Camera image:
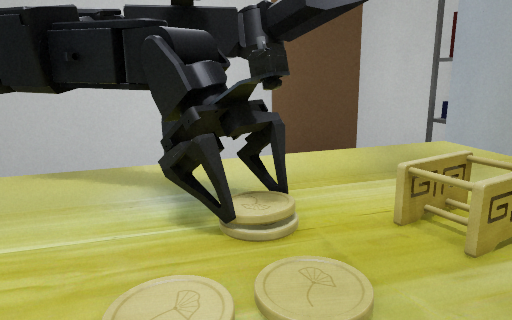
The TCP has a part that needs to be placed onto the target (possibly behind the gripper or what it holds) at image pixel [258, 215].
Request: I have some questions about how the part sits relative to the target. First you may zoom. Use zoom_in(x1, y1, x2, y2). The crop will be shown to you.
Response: zoom_in(190, 150, 330, 290)
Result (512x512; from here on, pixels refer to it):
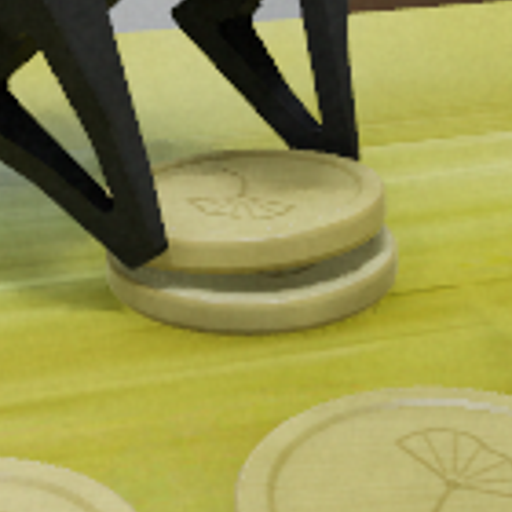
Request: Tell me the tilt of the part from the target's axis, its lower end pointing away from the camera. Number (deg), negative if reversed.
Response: -2
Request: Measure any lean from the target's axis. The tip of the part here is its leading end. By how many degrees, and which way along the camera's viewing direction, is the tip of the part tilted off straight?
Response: 2° toward the camera
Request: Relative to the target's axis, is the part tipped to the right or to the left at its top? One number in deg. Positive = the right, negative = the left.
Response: -2
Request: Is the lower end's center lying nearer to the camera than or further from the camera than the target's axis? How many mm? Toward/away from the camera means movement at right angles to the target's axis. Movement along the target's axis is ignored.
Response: Hard to tell from this view: somewhere between 1.0 mm nearer and 10.0 mm further. I'd look again from closer, or from another side.
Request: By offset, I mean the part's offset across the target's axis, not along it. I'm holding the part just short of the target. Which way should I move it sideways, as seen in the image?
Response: Right.
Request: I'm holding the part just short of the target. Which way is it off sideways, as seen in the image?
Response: Left.
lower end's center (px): (242, 221)
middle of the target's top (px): (251, 240)
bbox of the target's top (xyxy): [106, 189, 396, 302]
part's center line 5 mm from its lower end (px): (241, 204)
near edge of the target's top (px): (253, 303)
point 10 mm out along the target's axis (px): (250, 204)
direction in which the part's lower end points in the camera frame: [0.06, 0.98, 0.20]
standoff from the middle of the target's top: 3.1 mm
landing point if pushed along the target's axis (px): (243, 232)
